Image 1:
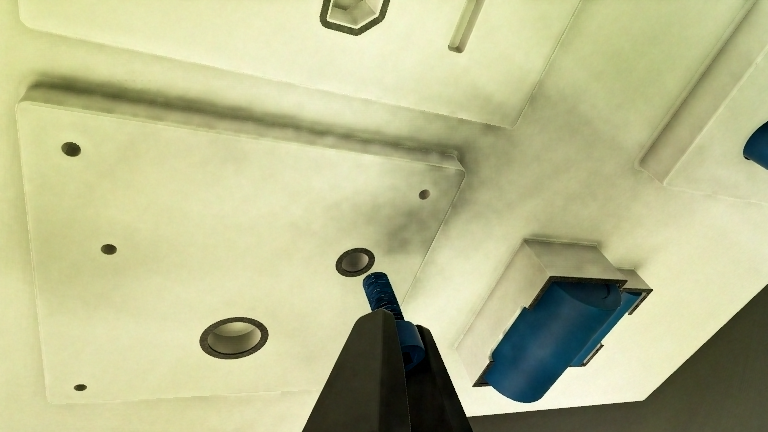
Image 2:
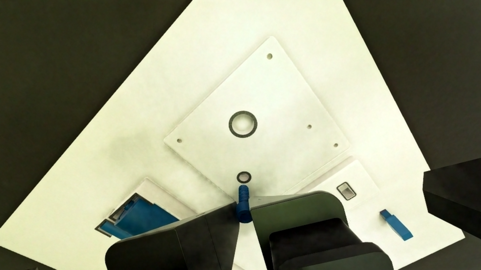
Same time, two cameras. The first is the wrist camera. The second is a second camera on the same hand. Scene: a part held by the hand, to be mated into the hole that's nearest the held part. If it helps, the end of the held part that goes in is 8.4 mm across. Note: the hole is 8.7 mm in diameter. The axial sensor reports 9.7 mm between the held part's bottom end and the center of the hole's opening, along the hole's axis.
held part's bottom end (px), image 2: (243, 188)
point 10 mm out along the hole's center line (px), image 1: (362, 285)
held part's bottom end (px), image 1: (374, 280)
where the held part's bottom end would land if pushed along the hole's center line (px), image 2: (242, 181)
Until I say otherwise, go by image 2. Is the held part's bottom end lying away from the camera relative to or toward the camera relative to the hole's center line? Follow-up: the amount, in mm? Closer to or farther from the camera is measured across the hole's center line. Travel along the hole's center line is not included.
away, 4 mm
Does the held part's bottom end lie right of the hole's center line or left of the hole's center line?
left
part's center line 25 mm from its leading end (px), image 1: (398, 347)
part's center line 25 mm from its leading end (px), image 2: (245, 212)
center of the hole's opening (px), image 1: (355, 262)
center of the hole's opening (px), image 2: (244, 177)
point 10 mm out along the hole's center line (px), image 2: (244, 185)
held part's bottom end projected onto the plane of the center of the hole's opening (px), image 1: (367, 258)
